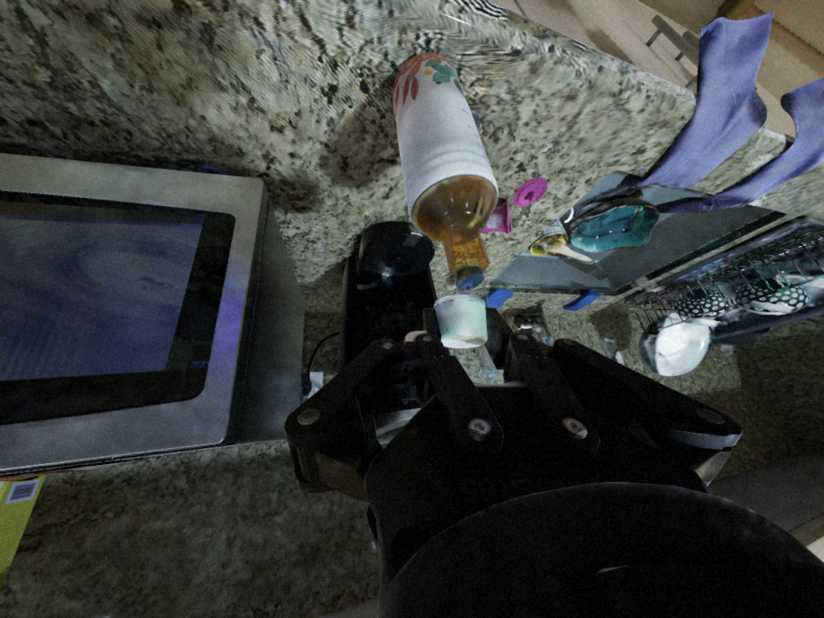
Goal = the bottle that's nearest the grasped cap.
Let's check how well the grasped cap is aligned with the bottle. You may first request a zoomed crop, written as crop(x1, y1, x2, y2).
crop(400, 220, 550, 370)
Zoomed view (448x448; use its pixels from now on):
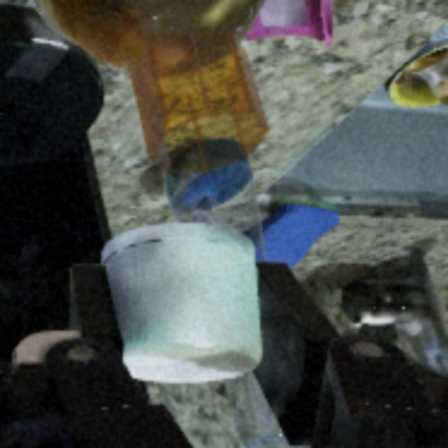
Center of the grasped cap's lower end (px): [176, 253]
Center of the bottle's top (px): [208, 143]
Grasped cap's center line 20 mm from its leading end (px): [178, 343]
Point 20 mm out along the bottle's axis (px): [228, 223]
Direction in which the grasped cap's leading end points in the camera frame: [0.05, -0.92, 0.38]
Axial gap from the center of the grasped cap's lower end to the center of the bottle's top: 24.2 mm
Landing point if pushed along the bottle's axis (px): [155, 156]
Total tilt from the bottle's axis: 10 degrees
